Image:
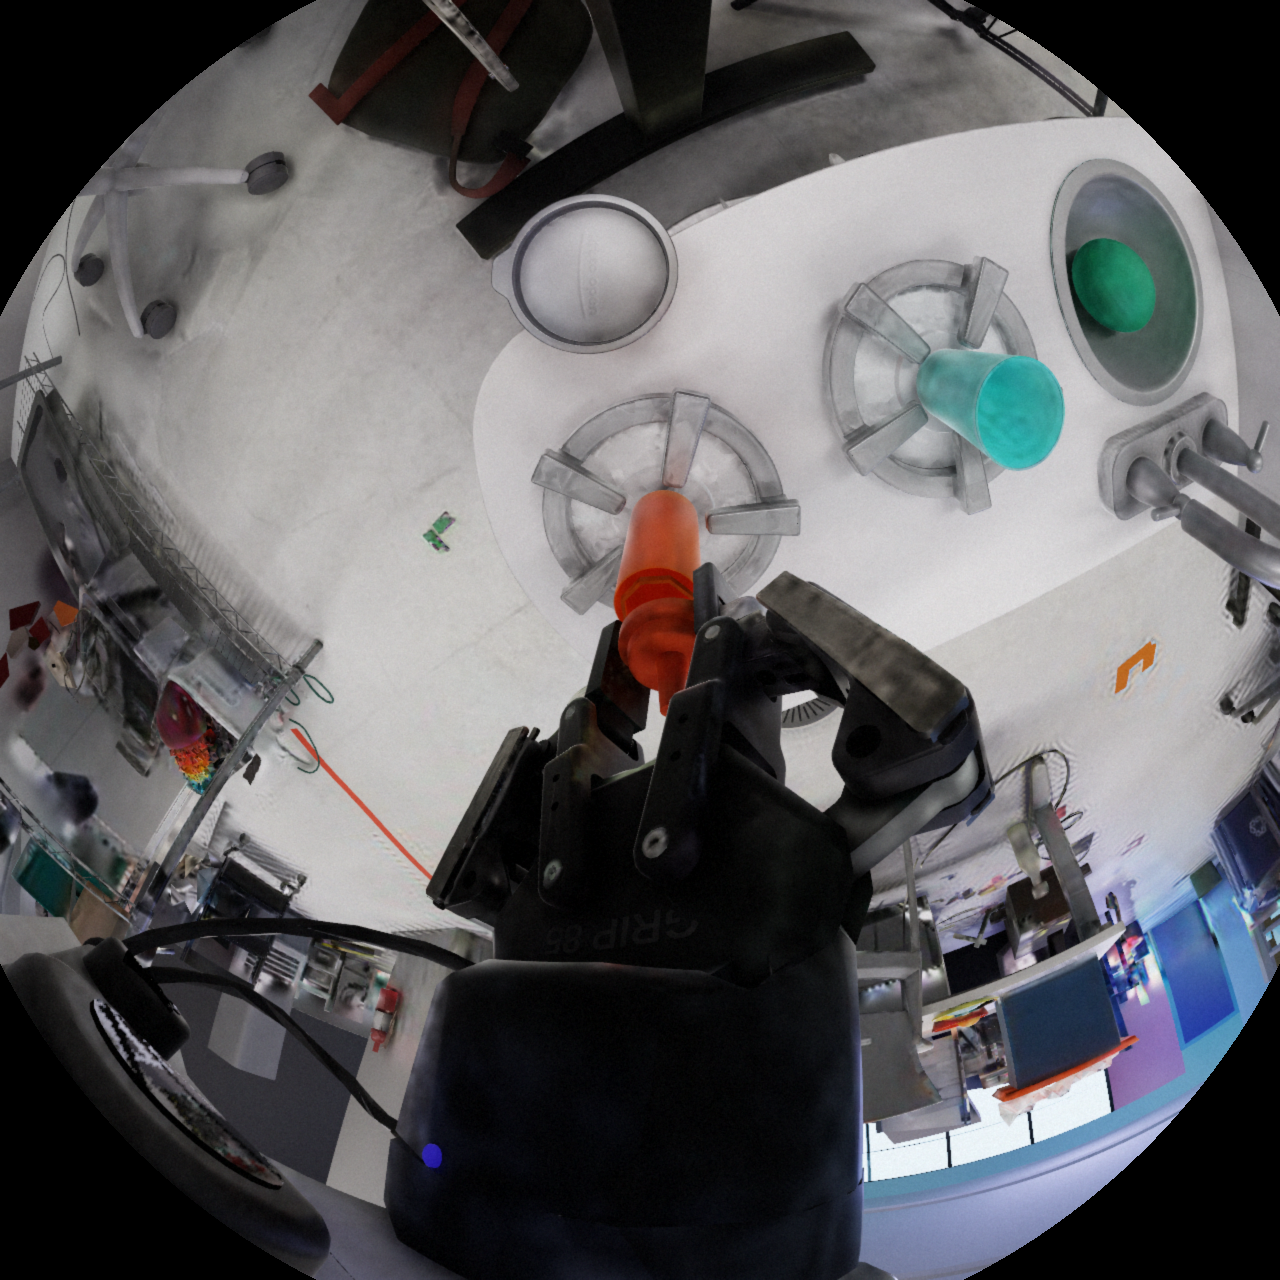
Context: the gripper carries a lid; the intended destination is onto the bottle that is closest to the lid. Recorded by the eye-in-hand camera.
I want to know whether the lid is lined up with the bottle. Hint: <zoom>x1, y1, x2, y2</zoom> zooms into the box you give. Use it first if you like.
<zoom>560, 500, 800, 740</zoom>
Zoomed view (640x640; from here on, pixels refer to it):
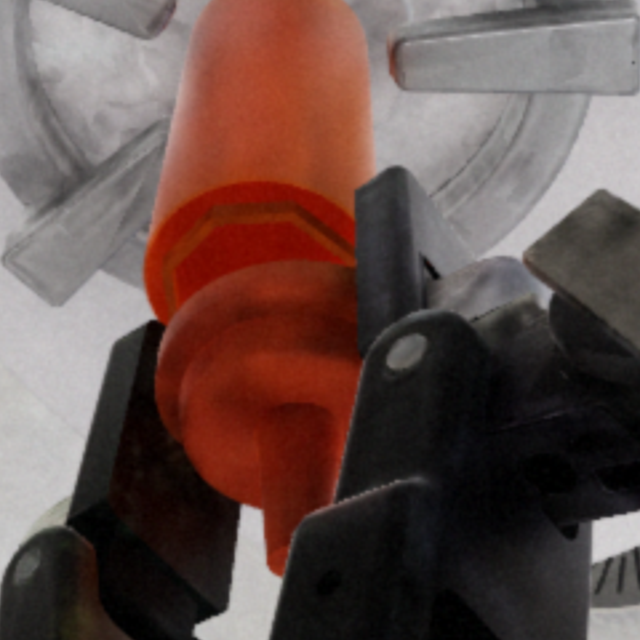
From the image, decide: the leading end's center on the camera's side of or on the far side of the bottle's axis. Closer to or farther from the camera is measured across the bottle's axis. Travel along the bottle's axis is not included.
Camera's side
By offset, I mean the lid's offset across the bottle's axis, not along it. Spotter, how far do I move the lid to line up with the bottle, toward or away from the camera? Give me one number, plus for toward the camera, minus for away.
-7.5 mm
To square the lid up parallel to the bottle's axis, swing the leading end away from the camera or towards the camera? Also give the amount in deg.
Away, 4°
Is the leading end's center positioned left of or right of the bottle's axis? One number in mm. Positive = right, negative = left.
5.5
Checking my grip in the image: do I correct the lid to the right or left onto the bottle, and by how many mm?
Left, 5.5 mm
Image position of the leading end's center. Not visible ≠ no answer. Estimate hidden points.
x=300, y=370
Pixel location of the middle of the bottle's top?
x=261, y=297
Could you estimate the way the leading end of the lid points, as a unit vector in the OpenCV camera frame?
[0.06, -0.65, 0.76]
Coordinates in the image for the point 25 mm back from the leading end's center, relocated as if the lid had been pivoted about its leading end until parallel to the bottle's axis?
x=297, y=508
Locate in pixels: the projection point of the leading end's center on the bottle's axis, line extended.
x=254, y=415
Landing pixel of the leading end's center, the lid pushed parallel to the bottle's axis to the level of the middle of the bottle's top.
x=301, y=254
